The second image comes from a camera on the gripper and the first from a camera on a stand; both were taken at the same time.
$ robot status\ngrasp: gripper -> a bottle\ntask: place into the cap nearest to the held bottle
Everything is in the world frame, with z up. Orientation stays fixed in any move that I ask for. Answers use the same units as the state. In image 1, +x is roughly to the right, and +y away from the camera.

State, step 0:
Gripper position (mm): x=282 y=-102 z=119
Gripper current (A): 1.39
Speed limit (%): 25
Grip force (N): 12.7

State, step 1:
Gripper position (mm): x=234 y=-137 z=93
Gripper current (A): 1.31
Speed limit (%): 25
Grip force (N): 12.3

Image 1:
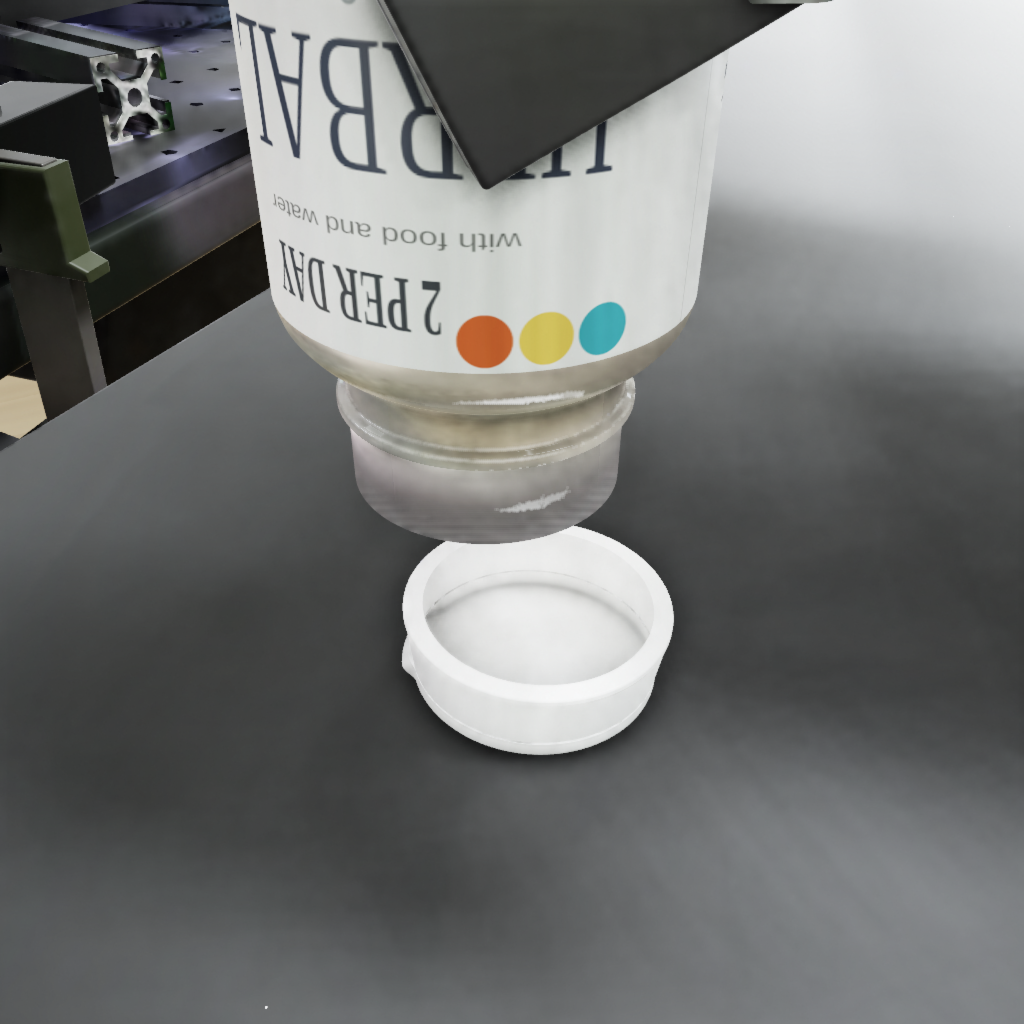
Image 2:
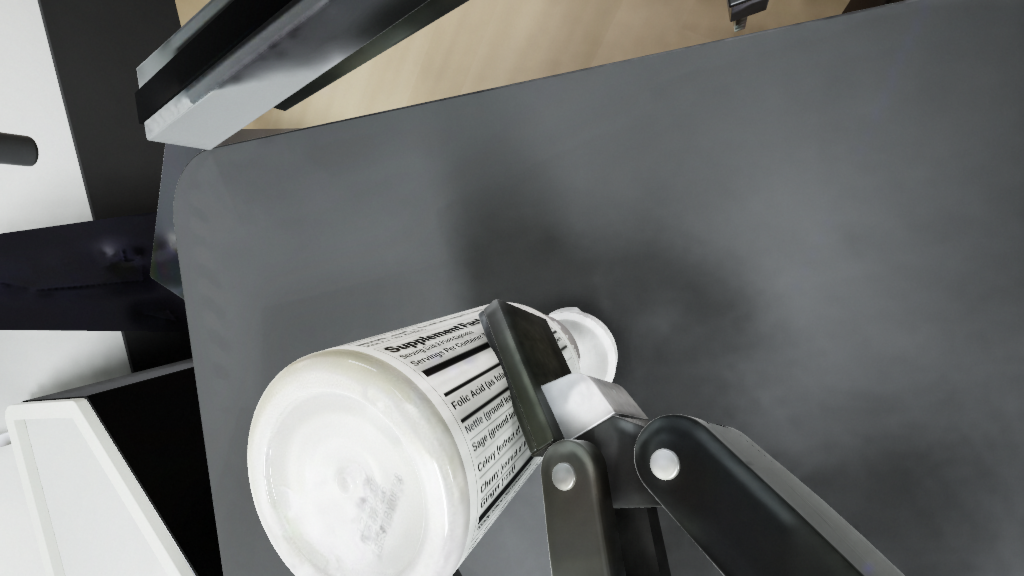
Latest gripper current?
1.31 A
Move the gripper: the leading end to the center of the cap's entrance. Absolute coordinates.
x=243 y=-135 z=67
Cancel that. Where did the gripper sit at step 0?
x=282 y=-102 z=119
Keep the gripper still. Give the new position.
x=234 y=-137 z=93
